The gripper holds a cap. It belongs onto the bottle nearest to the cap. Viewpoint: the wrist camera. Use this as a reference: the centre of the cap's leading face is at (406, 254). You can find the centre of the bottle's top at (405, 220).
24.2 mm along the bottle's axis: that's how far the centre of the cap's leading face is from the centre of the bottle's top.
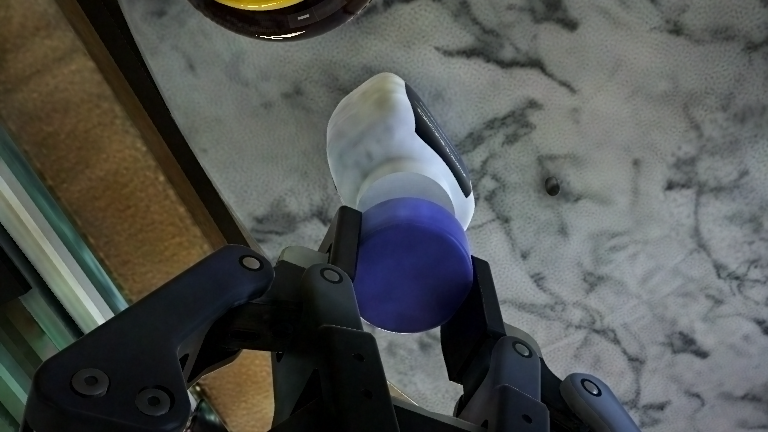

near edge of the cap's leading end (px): (401, 196)
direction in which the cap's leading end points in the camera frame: [0.01, -0.46, 0.89]
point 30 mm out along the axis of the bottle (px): (407, 257)
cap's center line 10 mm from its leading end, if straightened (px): (407, 268)
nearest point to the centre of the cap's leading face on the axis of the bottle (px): (407, 249)
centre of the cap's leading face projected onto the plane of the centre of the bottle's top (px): (404, 225)

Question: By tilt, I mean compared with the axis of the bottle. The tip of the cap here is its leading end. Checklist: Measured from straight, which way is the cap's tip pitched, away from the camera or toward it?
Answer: The tip is pitched 6° toward the camera.

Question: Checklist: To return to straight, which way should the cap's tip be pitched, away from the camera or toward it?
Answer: The tip should be pitched 6° away from the camera.

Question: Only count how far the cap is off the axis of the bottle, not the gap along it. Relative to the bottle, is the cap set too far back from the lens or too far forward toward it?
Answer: Too far back from the lens, 2 mm.

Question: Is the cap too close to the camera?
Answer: No.
